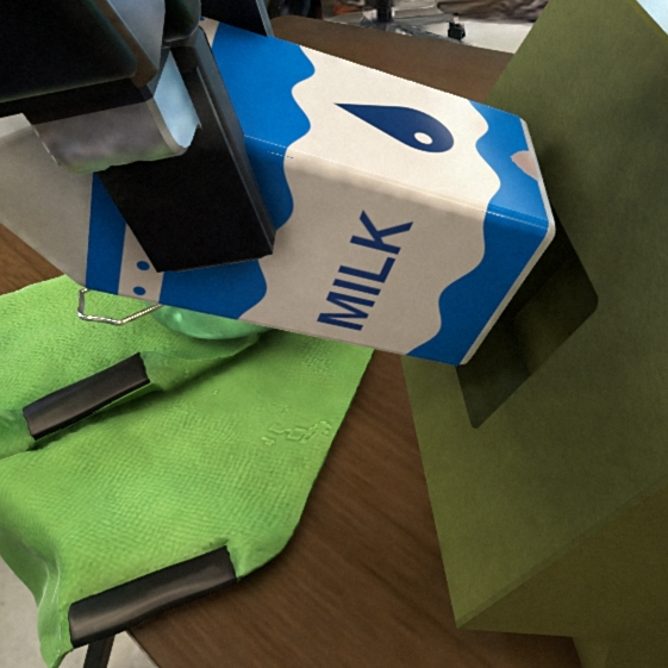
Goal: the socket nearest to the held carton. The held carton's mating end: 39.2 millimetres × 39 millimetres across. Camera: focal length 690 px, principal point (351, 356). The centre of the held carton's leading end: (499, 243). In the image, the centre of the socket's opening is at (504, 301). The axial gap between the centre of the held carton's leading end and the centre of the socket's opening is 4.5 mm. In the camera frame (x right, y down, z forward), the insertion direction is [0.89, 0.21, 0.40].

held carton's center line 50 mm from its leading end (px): (262, 181)
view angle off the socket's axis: 56°
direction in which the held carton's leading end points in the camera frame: [0.95, 0.20, 0.23]
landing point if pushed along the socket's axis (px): (516, 249)
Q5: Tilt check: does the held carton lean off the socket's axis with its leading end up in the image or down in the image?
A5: up
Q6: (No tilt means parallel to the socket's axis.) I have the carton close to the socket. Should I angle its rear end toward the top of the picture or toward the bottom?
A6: Top
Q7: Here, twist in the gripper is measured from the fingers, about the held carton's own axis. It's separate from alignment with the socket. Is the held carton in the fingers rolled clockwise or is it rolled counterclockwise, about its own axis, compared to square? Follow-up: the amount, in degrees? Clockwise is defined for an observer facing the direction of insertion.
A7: counterclockwise, 2°
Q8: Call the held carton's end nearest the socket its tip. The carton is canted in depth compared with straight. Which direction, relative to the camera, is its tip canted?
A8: Toward the camera
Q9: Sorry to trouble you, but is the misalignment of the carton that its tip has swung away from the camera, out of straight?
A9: No
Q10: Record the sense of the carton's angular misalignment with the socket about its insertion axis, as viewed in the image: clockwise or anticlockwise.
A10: clockwise
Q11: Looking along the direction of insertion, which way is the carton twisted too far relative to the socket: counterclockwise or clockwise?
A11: clockwise
